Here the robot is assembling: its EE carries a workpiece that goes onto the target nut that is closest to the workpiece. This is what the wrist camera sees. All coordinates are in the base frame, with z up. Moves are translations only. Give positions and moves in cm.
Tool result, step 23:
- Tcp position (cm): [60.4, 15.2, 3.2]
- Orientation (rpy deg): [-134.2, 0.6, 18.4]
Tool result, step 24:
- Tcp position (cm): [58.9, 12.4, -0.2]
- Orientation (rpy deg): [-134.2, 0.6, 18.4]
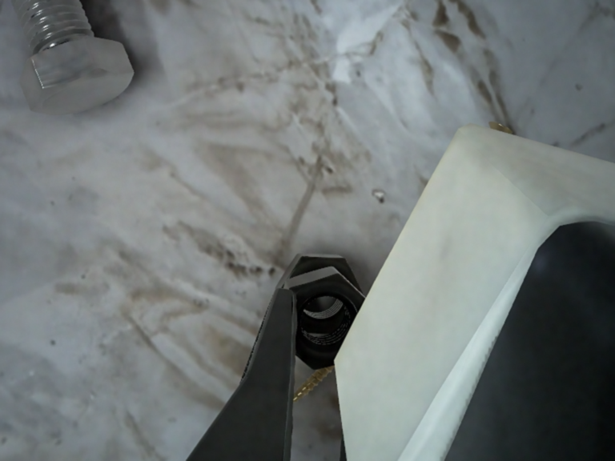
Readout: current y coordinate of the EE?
12.4 cm

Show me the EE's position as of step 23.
[60.4, 15.2, 3.2]

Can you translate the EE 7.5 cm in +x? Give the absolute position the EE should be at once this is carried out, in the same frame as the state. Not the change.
[66.4, 12.4, -0.2]
